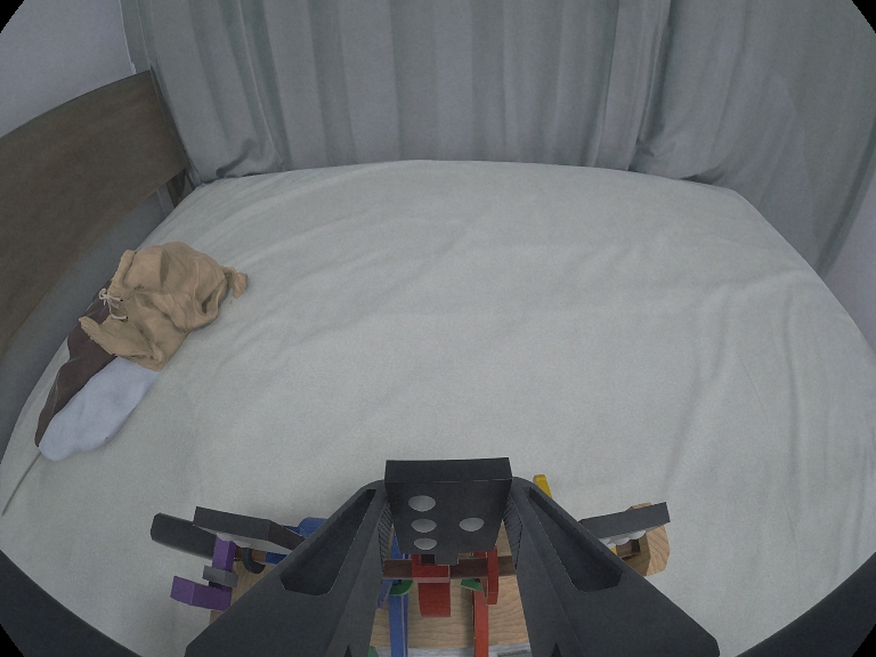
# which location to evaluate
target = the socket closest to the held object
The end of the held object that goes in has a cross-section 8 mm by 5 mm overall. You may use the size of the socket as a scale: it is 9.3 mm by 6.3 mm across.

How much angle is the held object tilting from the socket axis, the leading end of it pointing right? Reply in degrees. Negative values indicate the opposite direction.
-2
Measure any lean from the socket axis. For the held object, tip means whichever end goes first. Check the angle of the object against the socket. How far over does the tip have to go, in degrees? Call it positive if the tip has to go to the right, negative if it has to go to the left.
+2°
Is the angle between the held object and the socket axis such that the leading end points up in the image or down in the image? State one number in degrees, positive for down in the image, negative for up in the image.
14
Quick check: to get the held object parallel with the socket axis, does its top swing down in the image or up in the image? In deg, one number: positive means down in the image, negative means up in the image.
14
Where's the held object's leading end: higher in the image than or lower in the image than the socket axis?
Lower
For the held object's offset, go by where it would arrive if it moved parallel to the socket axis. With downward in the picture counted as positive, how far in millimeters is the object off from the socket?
+4.0 mm
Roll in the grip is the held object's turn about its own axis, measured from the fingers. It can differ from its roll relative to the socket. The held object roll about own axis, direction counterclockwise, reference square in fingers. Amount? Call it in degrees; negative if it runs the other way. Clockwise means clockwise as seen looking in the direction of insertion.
1
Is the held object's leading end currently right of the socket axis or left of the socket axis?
Right
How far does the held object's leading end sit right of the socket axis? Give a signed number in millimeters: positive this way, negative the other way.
6.3
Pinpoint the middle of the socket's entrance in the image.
(430, 555)
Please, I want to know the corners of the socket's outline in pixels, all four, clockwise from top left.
(417, 547), (443, 547), (443, 564), (417, 564)
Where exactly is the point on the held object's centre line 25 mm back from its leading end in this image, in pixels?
(446, 531)
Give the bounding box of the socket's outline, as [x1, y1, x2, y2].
[417, 547, 443, 564]
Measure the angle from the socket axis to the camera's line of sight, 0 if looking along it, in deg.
10
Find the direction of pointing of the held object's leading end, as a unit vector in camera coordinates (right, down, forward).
[0.01, 0.86, 0.51]
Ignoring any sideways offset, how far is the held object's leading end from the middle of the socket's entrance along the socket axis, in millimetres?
Can't tell exactly when looking along the axis: roughly 6 to 22 mm. A look from the side would settle it.
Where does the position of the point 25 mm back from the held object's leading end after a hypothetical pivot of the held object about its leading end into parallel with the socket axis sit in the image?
(444, 550)
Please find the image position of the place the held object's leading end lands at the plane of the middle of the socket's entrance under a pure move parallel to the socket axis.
(446, 565)
